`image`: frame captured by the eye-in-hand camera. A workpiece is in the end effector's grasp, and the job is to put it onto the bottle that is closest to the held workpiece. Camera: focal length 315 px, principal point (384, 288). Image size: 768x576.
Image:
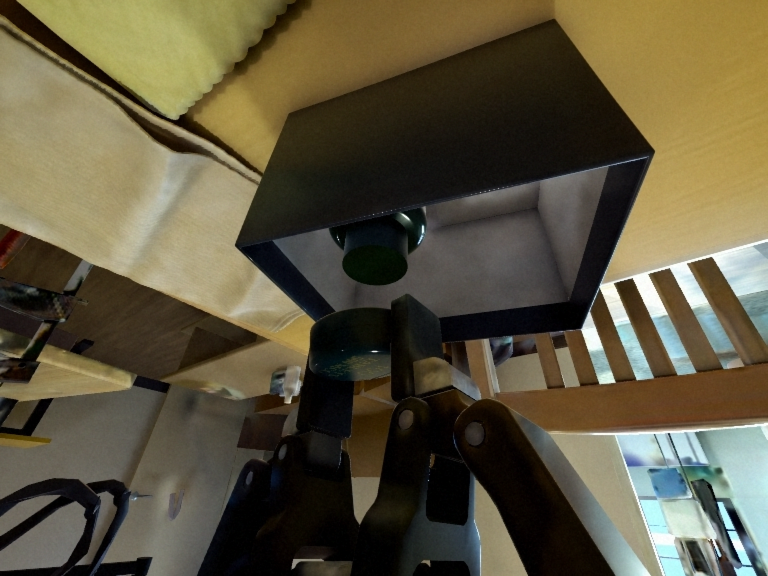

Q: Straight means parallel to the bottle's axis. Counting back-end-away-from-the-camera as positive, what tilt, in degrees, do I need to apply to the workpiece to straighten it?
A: -4 degrees
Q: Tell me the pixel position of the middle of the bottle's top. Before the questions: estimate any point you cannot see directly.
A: (374, 267)
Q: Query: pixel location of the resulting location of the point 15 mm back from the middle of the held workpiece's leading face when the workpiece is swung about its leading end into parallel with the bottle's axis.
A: (358, 365)
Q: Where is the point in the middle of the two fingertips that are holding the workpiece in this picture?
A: (371, 326)
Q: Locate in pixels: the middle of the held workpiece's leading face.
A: (361, 328)
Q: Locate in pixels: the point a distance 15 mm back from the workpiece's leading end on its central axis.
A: (364, 366)
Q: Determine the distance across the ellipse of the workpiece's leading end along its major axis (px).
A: 101 px
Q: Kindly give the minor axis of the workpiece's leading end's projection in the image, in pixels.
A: 39 px
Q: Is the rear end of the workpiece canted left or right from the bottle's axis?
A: Right
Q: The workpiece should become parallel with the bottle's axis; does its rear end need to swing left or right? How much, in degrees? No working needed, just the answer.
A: Left, 9°
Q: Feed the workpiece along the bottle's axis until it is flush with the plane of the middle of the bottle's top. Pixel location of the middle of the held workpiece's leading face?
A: (367, 259)
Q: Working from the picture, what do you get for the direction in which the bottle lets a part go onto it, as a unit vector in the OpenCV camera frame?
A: [0.04, -0.83, 0.56]
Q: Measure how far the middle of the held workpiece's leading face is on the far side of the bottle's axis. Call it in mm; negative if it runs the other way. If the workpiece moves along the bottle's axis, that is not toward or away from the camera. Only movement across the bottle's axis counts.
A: -5.2
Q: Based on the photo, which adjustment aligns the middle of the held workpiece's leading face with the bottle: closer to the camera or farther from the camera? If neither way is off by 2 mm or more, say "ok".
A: Farther
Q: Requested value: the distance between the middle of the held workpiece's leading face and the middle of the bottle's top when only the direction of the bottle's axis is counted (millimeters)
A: 35.1 mm
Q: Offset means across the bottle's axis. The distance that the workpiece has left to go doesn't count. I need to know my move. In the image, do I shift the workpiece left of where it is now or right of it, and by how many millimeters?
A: Right of it, 3.8 mm
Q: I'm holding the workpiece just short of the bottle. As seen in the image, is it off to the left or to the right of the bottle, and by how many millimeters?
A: To the left, 3.8 mm
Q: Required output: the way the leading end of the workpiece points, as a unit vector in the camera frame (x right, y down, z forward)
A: [-0.11, -0.86, 0.49]
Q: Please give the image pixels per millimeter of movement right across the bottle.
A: 2.1
